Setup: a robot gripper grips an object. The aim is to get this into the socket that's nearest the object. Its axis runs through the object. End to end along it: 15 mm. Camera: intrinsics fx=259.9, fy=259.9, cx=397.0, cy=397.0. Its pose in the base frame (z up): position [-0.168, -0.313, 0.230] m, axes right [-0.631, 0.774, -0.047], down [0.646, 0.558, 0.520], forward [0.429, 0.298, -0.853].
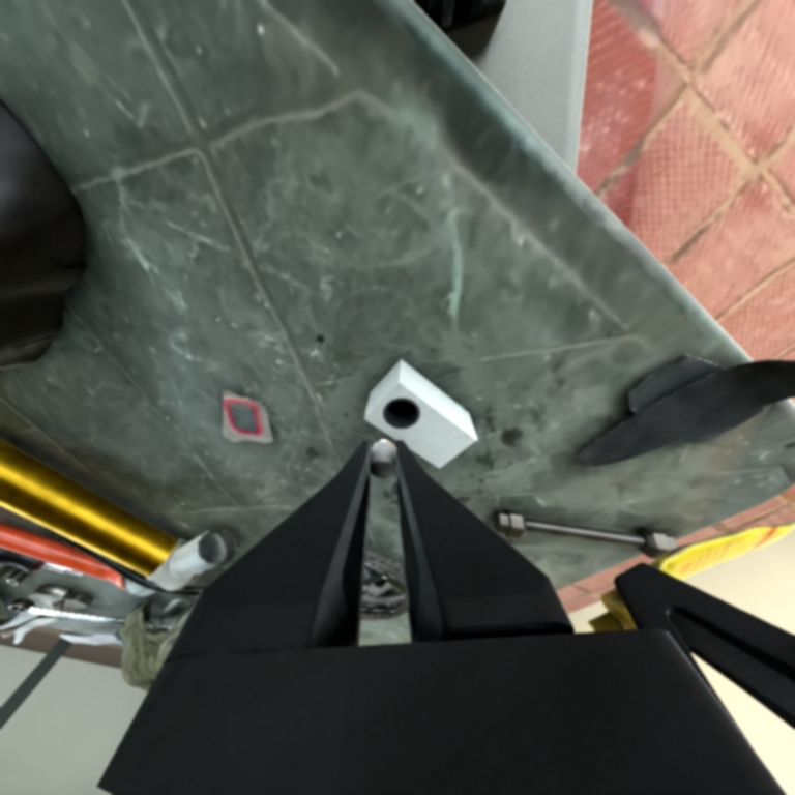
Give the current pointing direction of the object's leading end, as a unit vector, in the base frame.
[-0.01, -0.02, -1.00]
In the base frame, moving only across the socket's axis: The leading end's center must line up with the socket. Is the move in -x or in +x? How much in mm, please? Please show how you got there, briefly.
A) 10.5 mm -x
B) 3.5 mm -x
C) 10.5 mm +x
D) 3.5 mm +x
Move right ≈ 7.0 mm, along [-0.56, 0.83, 0.00]
Move away from the camera ≈ -7.9 mm, along [0.83, 0.56, 0.00]
x: 7.0 × -0.56 + -7.9 × 0.83 = -10.5 mm
=> A
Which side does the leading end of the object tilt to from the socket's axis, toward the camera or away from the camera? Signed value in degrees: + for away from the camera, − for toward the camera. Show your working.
Leading end at (384, 445)
10 mm back along its center line: (382, 461)
If it were straight, that would be at (382, 460)
The difference has a component of 0.3 px away from the camera
At about 1.63 px/mm, that's 0.3 / 1.63 = 0.2 mm
Its rear end leans asin(0.2 / 10) = 1° that way, so its leading end points toward the camera
=> -1
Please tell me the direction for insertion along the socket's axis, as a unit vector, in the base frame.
[0.00, 0.00, -1.00]
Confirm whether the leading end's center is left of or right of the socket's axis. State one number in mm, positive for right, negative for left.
-7.0
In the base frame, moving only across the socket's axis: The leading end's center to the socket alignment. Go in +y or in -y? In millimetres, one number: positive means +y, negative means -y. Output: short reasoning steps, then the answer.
Move right ≈ 7.0 mm, along [-0.56, 0.83, 0.00]
Move away from the camera ≈ -7.9 mm, along [0.83, 0.56, 0.00]
y: 7.0 × 0.83 + -7.9 × 0.56 = 1.4 mm
=> 1.4
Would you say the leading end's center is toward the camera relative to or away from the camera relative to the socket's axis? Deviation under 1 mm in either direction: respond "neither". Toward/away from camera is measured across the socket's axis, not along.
Away
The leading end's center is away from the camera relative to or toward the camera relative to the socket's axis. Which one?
Away
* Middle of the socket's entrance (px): (401, 413)
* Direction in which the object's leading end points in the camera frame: [0.04, -0.54, 0.84]
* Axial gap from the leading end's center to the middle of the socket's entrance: 16.4 mm
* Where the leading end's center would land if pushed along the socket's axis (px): (386, 424)
